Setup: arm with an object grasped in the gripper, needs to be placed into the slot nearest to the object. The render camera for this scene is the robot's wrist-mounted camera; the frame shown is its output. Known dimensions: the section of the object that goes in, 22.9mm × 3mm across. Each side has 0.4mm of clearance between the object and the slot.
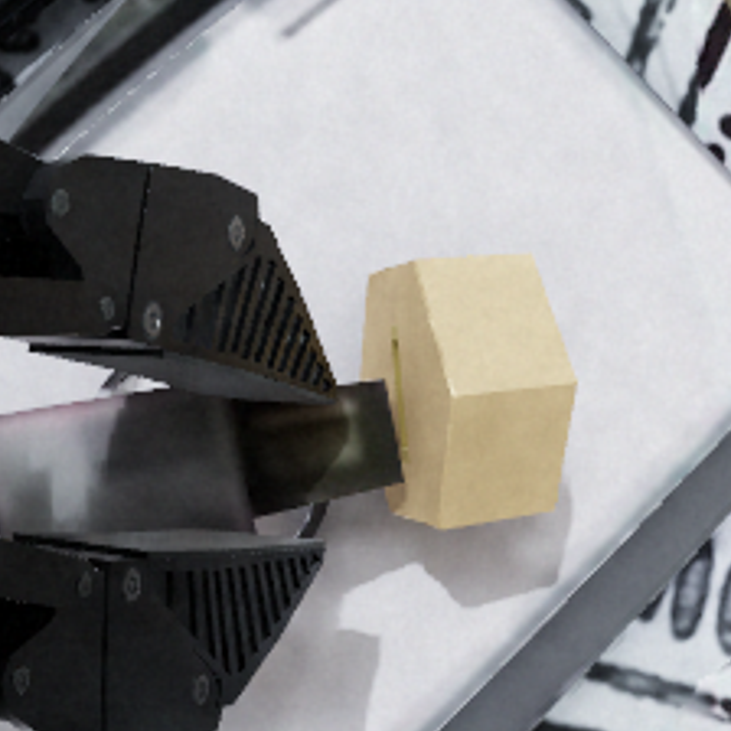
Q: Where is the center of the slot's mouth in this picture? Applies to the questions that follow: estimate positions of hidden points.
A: [399, 394]
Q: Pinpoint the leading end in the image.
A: [395, 430]
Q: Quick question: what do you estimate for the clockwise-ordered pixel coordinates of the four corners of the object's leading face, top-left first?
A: [385, 377], [391, 378], [405, 482], [399, 480]
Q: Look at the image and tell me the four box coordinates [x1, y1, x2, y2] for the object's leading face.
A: [385, 377, 405, 482]
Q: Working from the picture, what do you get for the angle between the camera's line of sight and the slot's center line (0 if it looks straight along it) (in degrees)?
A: 72 degrees
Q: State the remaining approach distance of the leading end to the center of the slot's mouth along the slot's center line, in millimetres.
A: 2.6 mm
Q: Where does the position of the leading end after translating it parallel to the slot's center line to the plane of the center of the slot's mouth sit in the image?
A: [406, 428]
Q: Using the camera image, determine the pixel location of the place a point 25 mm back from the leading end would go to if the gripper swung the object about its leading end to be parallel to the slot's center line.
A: [281, 444]
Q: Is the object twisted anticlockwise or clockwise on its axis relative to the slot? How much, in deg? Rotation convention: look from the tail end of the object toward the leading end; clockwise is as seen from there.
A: clockwise, 2 degrees
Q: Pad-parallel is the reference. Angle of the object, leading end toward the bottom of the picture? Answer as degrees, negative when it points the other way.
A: -15
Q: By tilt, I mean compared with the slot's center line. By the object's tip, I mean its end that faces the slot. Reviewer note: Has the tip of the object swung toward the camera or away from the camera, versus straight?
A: The tip has swung 7° away from the camera.
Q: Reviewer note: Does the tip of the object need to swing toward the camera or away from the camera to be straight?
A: The tip needs to swing 7° toward the camera.
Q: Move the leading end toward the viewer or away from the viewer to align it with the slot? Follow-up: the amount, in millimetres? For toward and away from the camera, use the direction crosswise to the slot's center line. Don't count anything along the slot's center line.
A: Can't tell exactly from this view: somewhere between 6.0 mm toward and 4.0 mm away. A closer look or another angle would help.
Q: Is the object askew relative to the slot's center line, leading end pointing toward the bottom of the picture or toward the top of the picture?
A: up
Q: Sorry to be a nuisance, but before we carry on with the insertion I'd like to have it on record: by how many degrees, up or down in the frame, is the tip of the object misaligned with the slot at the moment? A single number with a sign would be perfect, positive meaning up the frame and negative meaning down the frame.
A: +3°
